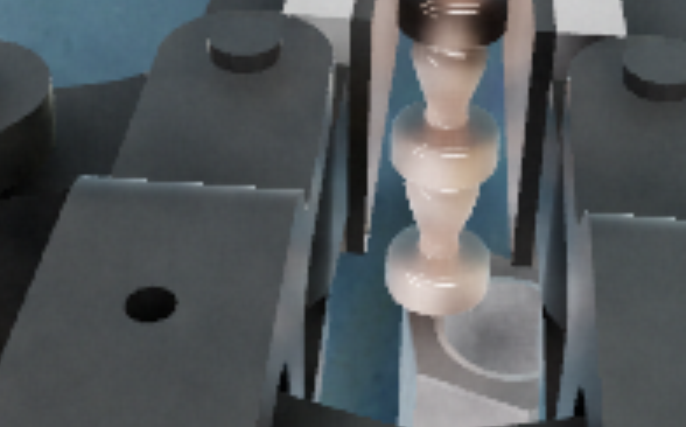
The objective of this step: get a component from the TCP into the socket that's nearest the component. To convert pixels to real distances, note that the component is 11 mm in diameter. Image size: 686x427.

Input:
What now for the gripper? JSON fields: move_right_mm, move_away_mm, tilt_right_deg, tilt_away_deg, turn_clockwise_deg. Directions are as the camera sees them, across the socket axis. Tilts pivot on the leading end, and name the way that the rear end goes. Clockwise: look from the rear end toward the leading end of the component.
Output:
{"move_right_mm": 7.9, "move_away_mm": -4.0, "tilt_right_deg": 0, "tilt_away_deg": -3, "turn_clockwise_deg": 0}
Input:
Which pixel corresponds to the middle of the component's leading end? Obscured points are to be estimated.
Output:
(436, 285)
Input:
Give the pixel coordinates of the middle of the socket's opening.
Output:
(507, 326)
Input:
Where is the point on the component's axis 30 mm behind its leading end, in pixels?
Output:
(450, 43)
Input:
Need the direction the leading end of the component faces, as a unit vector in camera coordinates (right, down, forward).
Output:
[-0.02, 0.89, 0.45]
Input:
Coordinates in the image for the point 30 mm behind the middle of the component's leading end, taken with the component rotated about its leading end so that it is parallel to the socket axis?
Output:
(449, 53)
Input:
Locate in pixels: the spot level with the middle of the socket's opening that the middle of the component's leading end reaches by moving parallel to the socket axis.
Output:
(436, 294)
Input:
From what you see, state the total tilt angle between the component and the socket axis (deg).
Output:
3 degrees
